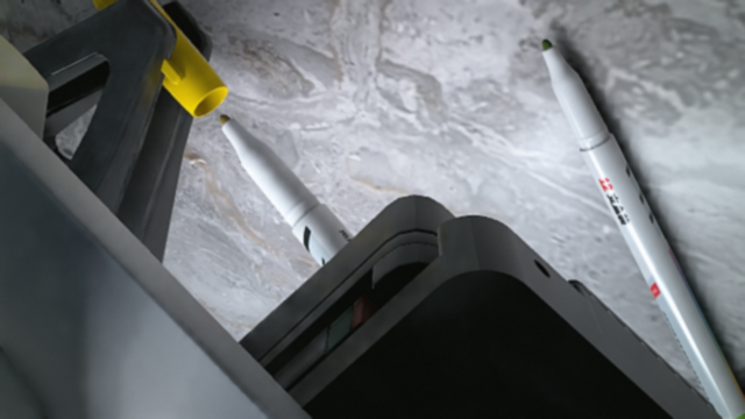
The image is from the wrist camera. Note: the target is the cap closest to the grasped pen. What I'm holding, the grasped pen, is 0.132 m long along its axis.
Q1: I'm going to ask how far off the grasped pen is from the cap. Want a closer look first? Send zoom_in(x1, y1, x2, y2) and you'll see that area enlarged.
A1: zoom_in(170, 60, 340, 230)
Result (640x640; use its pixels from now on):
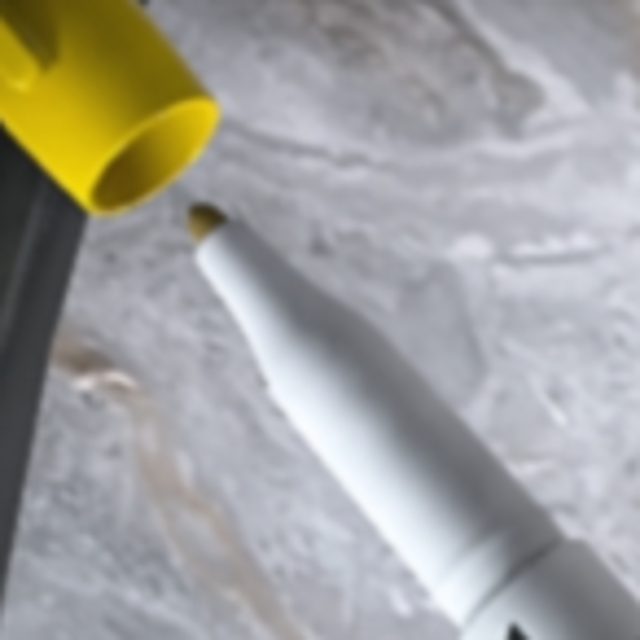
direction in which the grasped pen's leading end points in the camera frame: [-0.65, -0.74, 0.17]
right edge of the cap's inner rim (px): (210, 108)
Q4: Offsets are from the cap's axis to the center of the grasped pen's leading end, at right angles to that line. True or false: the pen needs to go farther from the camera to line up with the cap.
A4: True
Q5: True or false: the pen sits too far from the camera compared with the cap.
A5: False
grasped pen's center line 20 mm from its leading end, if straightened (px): (397, 441)
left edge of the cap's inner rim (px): (97, 205)
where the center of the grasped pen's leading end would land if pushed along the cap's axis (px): (127, 132)
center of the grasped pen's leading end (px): (192, 206)
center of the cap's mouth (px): (154, 157)
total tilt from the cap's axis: 1.2°
